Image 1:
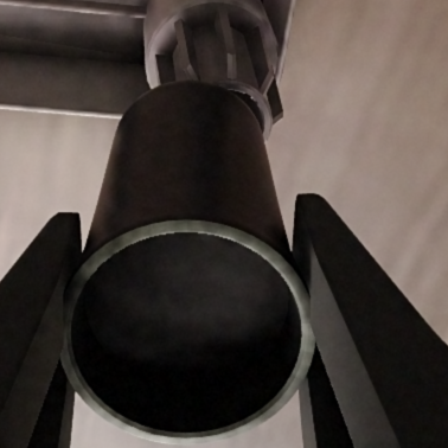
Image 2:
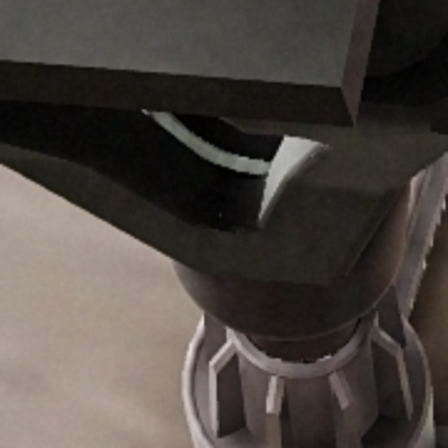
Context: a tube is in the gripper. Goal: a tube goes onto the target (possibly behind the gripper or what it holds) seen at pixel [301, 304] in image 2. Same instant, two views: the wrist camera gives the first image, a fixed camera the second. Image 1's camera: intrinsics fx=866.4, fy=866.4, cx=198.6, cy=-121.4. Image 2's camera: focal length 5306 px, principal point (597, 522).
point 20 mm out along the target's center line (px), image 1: (243, 199)
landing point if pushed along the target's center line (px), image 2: (286, 245)
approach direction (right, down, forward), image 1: [-0.08, -0.22, 0.97]
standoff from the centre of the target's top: 1.4 mm
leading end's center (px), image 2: (285, 239)
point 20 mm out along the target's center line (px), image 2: (295, 224)

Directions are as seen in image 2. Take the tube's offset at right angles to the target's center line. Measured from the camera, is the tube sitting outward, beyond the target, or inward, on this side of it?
Outward

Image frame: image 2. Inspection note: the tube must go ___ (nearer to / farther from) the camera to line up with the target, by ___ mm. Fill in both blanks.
Nearer to, 6.1 mm
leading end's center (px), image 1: (188, 145)

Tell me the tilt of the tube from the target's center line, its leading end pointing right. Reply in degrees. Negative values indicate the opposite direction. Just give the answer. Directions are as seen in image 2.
-1
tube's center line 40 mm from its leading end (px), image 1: (186, 337)
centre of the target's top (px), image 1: (225, 124)
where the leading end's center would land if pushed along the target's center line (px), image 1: (188, 140)
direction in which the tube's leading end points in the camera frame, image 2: [-0.05, 0.40, 0.92]

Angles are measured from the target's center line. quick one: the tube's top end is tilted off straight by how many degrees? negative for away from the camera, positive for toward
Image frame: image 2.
-4°

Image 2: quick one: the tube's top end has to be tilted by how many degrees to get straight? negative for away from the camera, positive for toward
+4°

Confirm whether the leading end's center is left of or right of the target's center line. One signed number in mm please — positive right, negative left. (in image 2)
-1.0

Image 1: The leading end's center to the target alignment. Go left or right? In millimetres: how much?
right, 6.1 mm
